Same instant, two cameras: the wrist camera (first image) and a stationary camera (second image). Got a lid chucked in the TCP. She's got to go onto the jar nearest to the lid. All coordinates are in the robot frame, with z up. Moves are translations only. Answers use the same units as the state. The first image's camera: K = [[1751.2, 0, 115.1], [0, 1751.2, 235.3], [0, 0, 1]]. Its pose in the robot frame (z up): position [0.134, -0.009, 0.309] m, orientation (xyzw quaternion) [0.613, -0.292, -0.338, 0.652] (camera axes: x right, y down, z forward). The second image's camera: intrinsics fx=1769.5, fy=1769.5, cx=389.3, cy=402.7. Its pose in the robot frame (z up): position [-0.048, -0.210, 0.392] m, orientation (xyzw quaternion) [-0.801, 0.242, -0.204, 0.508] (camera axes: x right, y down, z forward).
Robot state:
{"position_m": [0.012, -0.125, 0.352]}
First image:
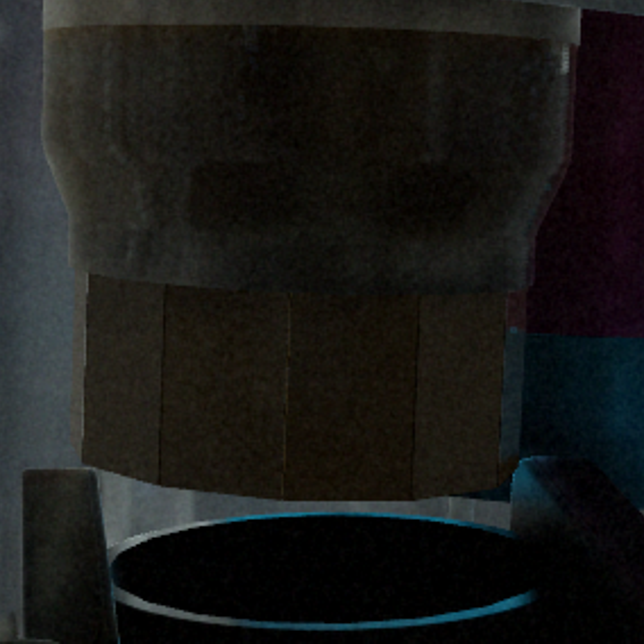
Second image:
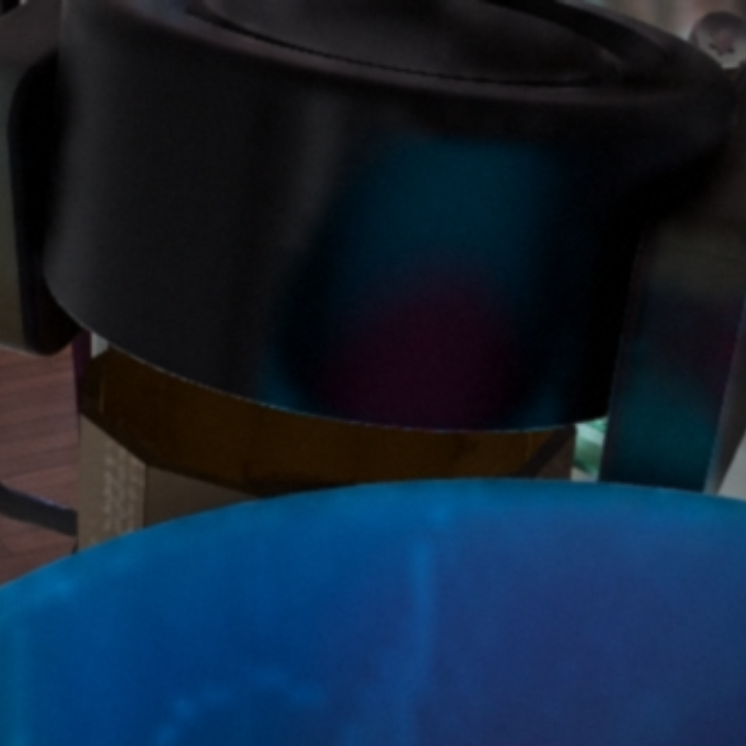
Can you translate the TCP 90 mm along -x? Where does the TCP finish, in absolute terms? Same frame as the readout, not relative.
[-0.078, -0.125, 0.352]
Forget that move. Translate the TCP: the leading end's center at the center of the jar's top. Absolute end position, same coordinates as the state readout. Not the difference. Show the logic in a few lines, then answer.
Now at [0.012, -0.125, 0.352]
Move by [0.004, 0.008, -0.011]
x: 0.012 + 0.004 = 0.016
y: -0.125 + 0.008 = -0.117
z: 0.352 - 0.011 = 0.341
So: [0.016, -0.117, 0.341]
